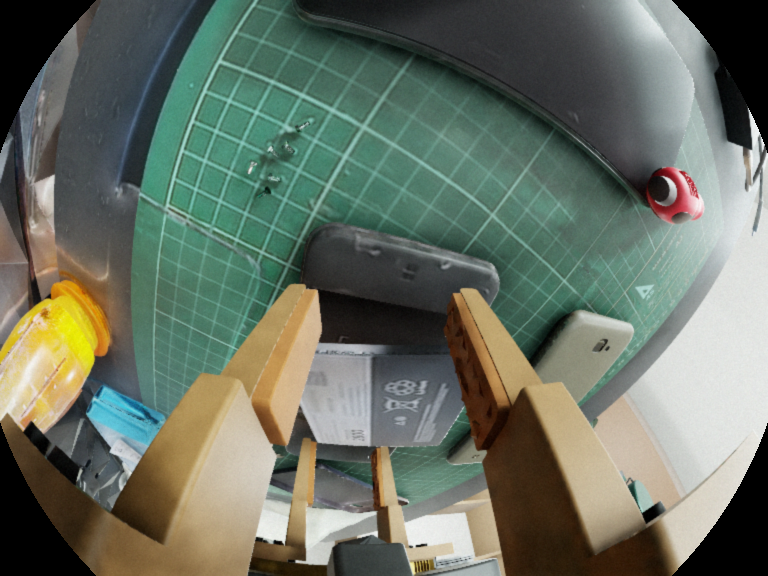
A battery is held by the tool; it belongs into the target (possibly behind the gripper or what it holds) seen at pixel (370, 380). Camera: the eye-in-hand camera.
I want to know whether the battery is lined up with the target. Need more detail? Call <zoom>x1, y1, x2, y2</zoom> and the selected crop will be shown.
<zoom>240, 190, 580, 530</zoom>
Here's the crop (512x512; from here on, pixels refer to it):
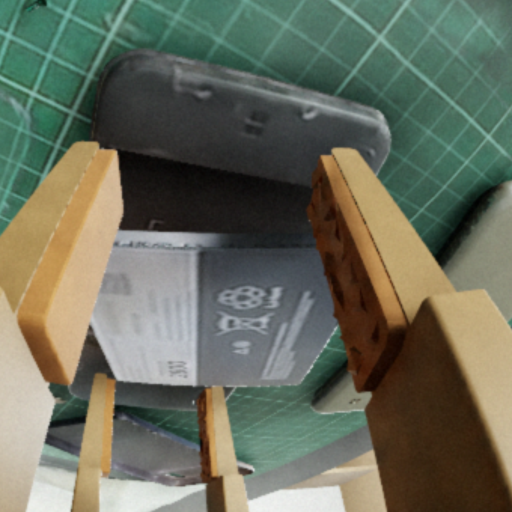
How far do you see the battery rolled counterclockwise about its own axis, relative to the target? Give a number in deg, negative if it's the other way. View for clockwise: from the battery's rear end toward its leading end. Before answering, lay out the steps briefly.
Across its leading end, its midline runs from (95, 318) to (329, 324)
Matched to the target, that would run from (93, 304) to (319, 336)
So it's rolled about 14° counterclockwise
So: 14
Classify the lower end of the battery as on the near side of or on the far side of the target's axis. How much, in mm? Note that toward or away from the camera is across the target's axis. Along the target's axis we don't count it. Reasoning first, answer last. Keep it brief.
Leading end at (213, 326), target at (195, 287)
Gap along the axis ≈ 16.0 mm
Pushed straight in, it lands at (208, 277)
Its miss has a component of 9.1 px to the near side
Scale that way ≈ 2.27 px/mm
Offset = 9.1 / 2.27 = 4.0 mm
So: near side, 4.0 mm
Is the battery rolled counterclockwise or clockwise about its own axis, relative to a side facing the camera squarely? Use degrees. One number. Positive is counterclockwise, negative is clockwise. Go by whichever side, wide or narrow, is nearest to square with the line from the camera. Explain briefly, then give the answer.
Across its leading end, its midline runs from (95, 318) to (329, 324)
Square to the camera, that would run from (95, 320) to (330, 323)
So it's rolled about 2° clockwise
So: -2
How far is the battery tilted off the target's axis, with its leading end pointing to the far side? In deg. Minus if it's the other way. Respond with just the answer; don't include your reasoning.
-7
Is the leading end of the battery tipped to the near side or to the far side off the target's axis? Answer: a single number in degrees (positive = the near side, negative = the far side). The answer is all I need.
7
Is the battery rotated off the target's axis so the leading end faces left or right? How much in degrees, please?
right, 5°
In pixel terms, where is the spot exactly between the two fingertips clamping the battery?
(214, 184)
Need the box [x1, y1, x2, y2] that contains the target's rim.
[76, 145, 360, 362]
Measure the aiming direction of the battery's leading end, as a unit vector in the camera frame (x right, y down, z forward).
[0.01, -0.64, 0.77]
